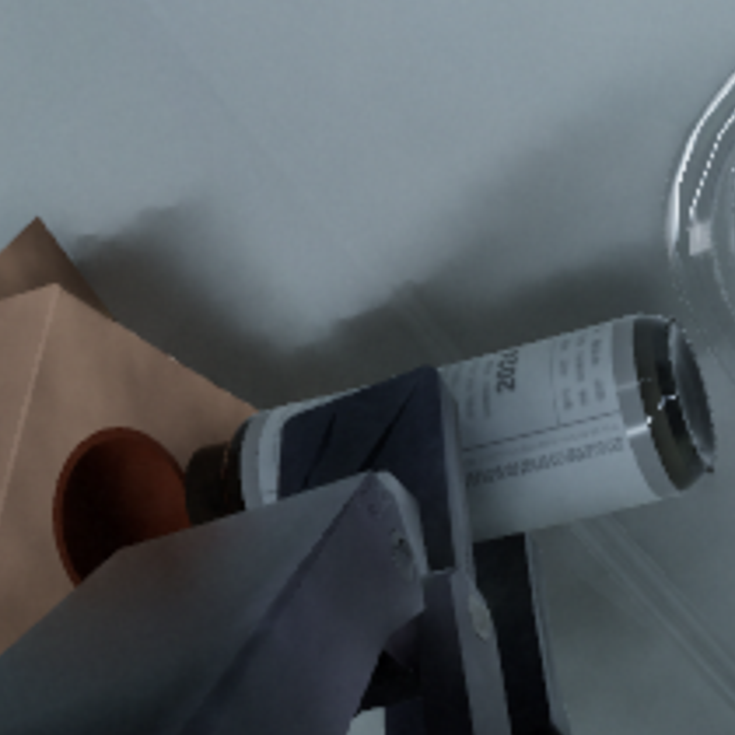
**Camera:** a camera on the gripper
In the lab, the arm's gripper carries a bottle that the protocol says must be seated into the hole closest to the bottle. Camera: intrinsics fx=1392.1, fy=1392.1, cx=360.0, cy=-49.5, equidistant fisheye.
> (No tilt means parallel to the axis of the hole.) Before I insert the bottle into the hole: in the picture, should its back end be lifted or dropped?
Dropped

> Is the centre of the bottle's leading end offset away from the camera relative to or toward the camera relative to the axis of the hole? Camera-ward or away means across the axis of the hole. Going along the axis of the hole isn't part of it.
Away

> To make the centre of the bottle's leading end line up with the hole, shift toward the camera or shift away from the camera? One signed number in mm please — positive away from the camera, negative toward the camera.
-13

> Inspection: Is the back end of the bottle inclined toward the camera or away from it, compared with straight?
The back end is inclined 13° away from the camera.

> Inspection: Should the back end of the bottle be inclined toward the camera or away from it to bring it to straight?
The back end should be inclined 13° toward the camera.

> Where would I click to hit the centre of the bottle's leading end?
[219, 505]

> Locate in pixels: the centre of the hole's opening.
[130, 524]

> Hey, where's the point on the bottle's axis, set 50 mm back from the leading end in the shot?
[546, 433]

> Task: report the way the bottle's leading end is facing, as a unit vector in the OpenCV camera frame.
[-0.89, 0.34, 0.31]

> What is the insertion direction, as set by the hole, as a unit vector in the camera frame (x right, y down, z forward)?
[-0.79, 0.35, 0.51]

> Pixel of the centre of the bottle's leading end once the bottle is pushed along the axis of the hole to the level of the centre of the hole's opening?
[194, 509]

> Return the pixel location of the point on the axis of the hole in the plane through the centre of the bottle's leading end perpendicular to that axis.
[154, 521]

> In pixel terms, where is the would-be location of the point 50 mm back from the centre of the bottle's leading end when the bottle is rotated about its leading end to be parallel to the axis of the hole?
[515, 454]
